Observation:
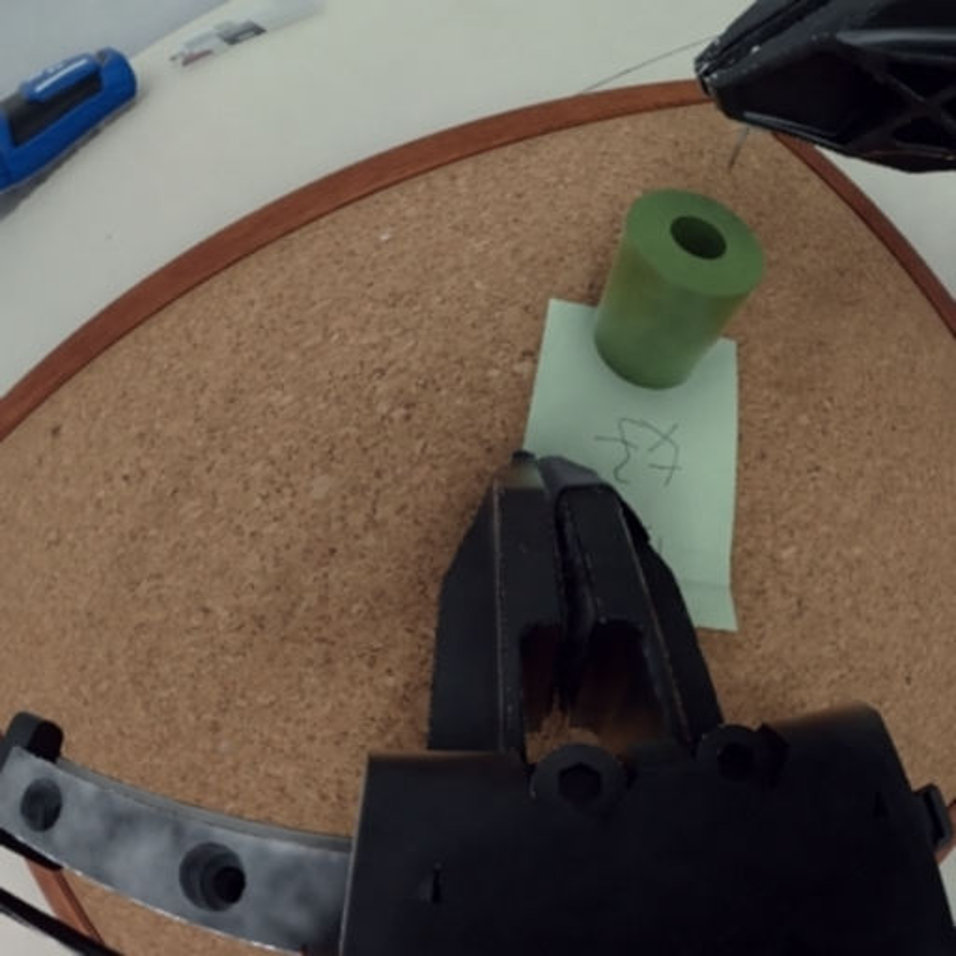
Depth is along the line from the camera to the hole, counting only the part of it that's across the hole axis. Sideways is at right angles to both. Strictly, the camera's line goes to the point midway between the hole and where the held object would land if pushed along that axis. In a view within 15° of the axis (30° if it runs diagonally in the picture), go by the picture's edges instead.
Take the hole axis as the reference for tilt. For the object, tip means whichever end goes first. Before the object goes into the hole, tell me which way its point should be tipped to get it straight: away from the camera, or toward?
Away
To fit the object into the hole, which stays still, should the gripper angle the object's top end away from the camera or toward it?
Angle the top end 6 degrees toward the camera.
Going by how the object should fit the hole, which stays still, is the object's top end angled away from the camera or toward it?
The top end is angled 6 degrees away from the camera.
